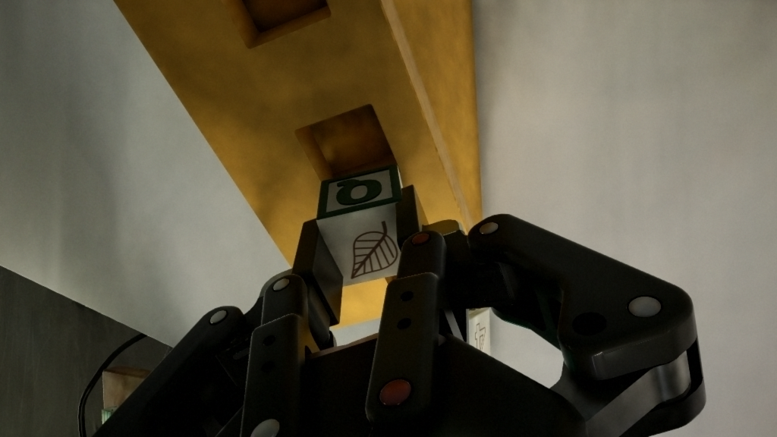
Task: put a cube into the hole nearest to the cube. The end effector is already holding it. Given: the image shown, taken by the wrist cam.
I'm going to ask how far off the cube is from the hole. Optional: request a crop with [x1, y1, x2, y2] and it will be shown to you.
[240, 20, 510, 290]
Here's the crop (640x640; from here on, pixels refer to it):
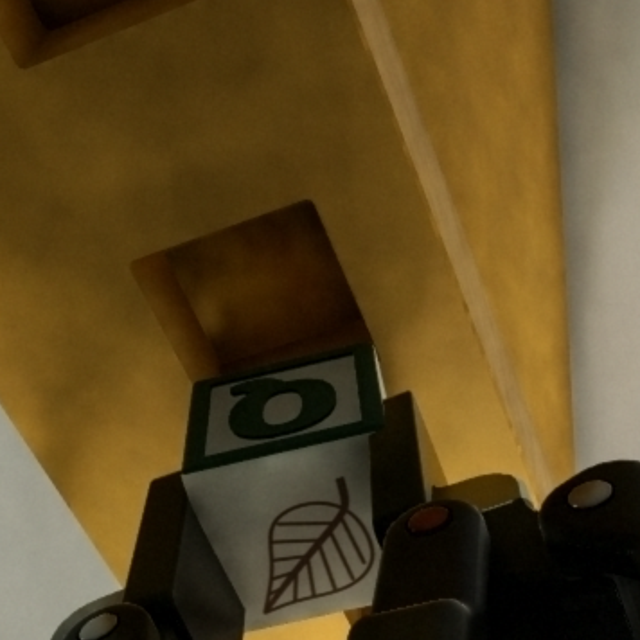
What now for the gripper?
Swing the cube's back end 3° left and 8° away from the camera, pivoting on its leading end. Roll it 8° counterclockwise, as seen from its back end. Shift the cube 10 mm left and 13 mm toward the camera. Then guide it straight in.
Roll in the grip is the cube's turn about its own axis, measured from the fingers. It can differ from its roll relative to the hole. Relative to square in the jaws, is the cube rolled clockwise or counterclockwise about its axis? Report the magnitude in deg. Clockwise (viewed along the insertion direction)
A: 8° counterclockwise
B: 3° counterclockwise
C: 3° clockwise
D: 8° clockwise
D
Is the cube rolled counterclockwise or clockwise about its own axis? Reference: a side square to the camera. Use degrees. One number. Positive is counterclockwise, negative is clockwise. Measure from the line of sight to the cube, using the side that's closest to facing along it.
12
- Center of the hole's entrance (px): (257, 314)
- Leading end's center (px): (303, 438)
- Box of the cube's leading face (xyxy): [190, 337, 410, 531]
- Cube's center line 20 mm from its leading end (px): (306, 500)
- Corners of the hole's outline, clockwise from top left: (125, 263), (311, 197), (383, 363), (210, 418)
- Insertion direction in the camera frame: [0.03, -0.60, 0.80]
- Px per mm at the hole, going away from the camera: 5.1
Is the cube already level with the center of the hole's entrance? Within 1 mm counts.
No
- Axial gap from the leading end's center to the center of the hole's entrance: 16 mm
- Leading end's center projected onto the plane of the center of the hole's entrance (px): (308, 387)
